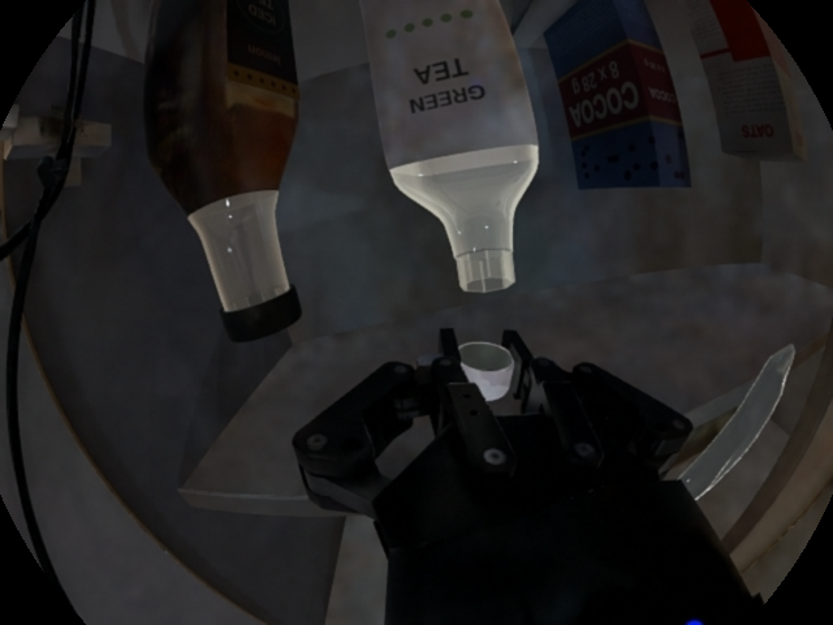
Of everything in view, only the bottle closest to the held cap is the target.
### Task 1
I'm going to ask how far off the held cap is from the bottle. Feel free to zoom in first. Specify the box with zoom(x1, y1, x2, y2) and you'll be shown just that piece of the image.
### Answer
zoom(390, 260, 540, 410)
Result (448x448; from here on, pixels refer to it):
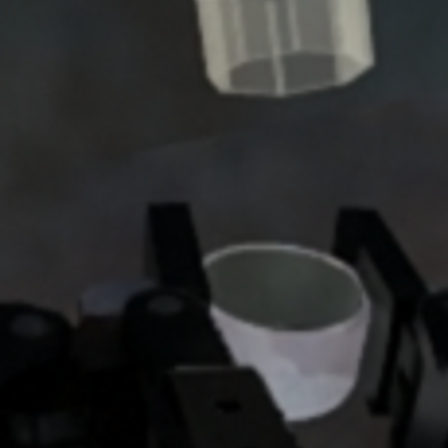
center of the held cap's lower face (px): (281, 286)
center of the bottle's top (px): (289, 70)
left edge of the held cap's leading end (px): (189, 278)
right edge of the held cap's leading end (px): (372, 293)
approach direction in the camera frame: [-0.17, -0.93, -0.32]
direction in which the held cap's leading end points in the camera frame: [0.03, -0.93, -0.38]
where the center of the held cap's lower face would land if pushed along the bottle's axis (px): (258, 74)
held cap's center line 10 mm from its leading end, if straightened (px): (285, 338)
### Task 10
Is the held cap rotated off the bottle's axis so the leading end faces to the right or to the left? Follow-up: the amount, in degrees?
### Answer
12° right
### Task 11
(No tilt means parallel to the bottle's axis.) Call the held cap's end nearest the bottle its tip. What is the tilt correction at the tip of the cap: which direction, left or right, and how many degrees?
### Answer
Left, 12°
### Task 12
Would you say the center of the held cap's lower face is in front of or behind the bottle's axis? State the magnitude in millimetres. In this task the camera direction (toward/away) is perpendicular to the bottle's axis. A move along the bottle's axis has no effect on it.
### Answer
0.0 mm
